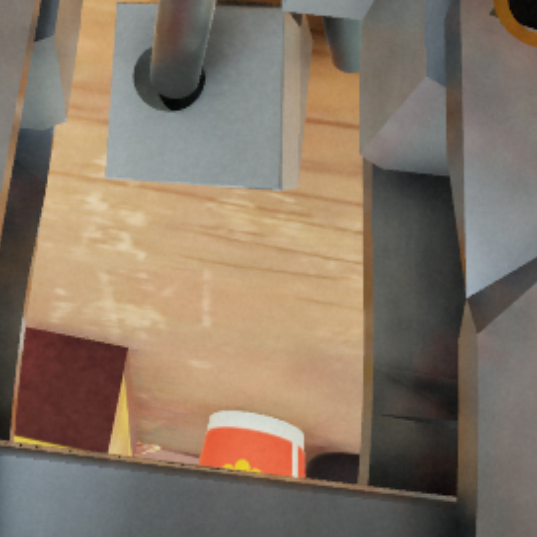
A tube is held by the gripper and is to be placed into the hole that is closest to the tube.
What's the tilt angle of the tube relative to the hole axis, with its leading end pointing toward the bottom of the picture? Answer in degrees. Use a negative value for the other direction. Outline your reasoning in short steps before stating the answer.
Leading end at (174, 77)
30 mm back along its center line: (182, 24)
If it were straight, that would be at (146, 66)
The difference has a component of 42.9 px toward the top of the picture
At about 4.88 px/mm, that's 42.9 / 4.88 = 8.8 mm
Its back end leans asin(8.8 / 30) = 17° that way, so its leading end points toward the bottom of the picture
Answer: 17
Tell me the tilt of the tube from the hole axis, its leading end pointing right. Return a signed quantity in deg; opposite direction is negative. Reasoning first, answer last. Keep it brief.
Leading end at (174, 77)
30 mm back along its center line: (182, 24)
If it were straight, that would be at (146, 66)
The difference has a component of 34.6 px right
At about 4.69 px/mm, that's 34.6 / 4.69 = 7.4 mm
Its back end leans asin(7.4 / 30) = 14° that way, so its leading end points left
Answer: -14
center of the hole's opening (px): (168, 76)
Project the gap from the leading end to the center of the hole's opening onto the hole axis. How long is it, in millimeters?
Hard to tell when looking along the axis: roughly 0 to 7 mm. A side view would help.
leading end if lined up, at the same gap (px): (166, 76)
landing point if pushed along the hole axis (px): (176, 78)
